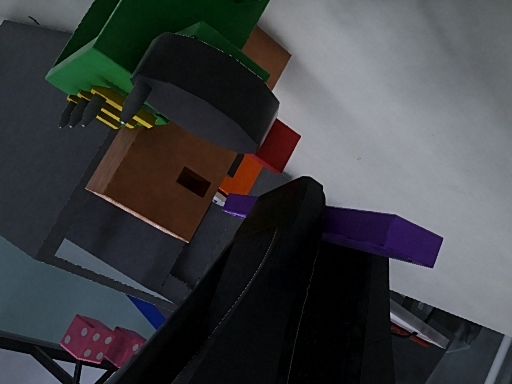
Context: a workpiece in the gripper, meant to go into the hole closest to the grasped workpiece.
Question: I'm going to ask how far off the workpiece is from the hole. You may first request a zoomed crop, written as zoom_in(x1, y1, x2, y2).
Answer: zoom_in(140, 140, 270, 270)
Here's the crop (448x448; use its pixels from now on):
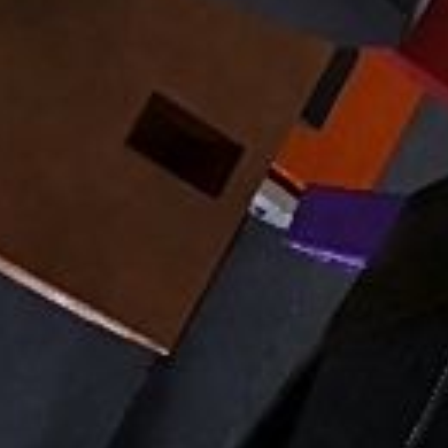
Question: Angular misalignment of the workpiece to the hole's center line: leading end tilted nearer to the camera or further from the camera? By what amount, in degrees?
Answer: 7.1° further
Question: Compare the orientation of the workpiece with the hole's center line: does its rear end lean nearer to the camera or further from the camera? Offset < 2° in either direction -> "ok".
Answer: nearer
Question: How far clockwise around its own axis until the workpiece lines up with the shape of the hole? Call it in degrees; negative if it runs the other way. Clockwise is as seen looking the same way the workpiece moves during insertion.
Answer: 7.1
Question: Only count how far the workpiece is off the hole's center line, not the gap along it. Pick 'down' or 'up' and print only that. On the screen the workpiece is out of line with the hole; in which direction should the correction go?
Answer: up
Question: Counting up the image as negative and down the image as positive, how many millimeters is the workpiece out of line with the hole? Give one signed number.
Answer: +5.2 mm
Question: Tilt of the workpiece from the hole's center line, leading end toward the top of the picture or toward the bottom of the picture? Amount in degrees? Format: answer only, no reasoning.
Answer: 1.4° down
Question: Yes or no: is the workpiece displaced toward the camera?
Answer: No
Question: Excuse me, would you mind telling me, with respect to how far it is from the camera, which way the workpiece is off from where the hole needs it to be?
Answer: Too far from the camera
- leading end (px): (349, 235)
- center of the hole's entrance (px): (185, 146)
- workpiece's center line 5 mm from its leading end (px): (368, 239)
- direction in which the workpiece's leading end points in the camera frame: [-0.39, -0.04, 0.92]
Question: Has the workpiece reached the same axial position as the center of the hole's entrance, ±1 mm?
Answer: no
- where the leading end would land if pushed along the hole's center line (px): (210, 200)
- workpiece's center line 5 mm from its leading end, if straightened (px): (374, 242)
